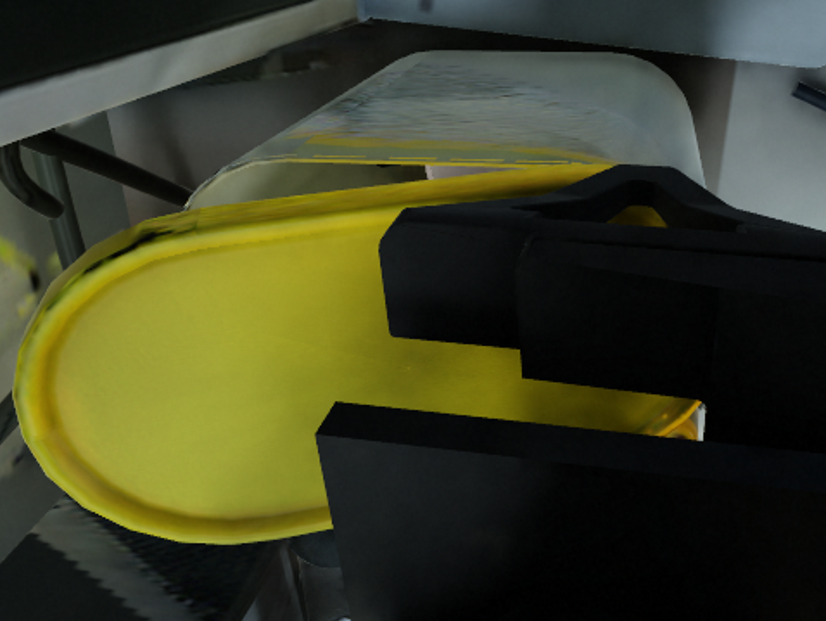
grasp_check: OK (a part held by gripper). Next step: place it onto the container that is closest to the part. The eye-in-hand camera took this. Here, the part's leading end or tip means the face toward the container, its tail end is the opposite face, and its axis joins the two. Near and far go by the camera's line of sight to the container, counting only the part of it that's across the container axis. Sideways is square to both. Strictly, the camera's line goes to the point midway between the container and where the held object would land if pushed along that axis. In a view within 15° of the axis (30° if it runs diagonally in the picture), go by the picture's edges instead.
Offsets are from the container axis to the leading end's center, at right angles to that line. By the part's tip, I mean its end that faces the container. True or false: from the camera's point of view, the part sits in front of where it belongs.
True
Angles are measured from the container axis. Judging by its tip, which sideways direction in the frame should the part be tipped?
Right
